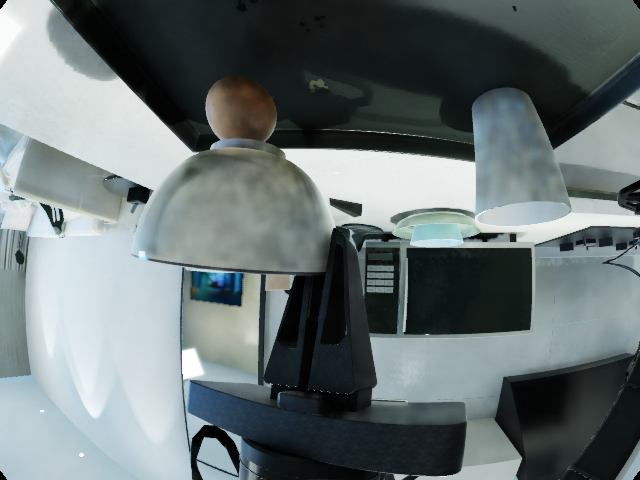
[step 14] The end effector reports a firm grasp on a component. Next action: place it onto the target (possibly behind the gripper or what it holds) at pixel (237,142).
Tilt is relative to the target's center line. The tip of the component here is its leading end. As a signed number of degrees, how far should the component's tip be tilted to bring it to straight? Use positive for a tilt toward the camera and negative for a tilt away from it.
-6°
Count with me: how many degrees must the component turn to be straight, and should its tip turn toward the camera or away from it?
6 degrees, away from the camera.
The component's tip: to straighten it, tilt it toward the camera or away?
Away, by 6°.
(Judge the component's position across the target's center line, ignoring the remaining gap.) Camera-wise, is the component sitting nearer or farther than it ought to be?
nearer
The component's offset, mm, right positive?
7 mm
